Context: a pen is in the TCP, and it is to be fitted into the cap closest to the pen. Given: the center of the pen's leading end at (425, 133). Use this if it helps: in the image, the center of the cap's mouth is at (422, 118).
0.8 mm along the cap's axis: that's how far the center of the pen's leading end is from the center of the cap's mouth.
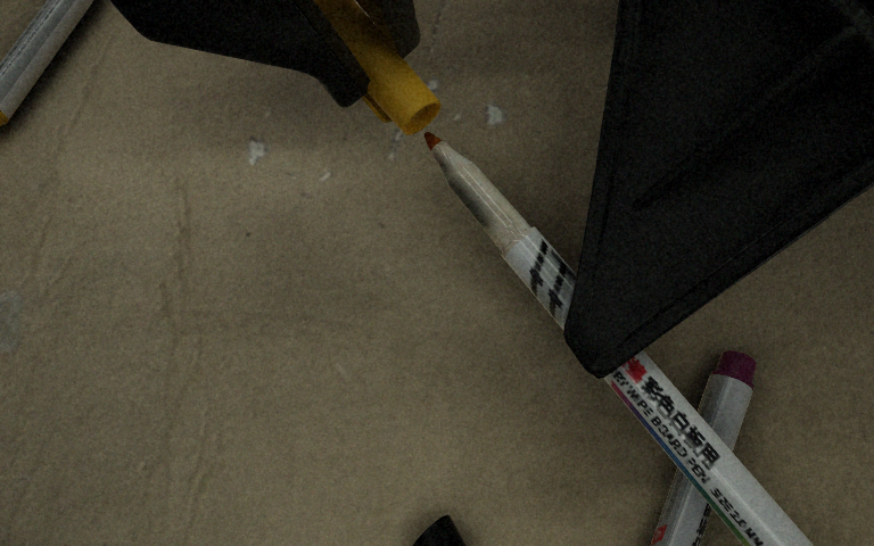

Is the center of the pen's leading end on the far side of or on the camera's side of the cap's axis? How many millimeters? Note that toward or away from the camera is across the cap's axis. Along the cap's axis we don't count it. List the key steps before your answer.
Leading end at (425, 133), cap at (422, 118)
Gap along the axis ≈ 0.8 mm
Pushed straight in, it lands at (423, 130)
Its miss has a component of 9.4 px away from the camera
Scale that way ≈ 1.52 px/mm
Offset = 9.4 / 1.52 = 6.2 mm
Answer: Far side, 6.2 mm

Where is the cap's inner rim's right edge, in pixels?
(438, 104)

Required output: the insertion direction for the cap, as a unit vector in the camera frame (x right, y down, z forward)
[-0.62, -0.75, 0.21]

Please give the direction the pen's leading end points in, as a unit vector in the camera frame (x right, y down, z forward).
[-0.62, -0.75, 0.22]
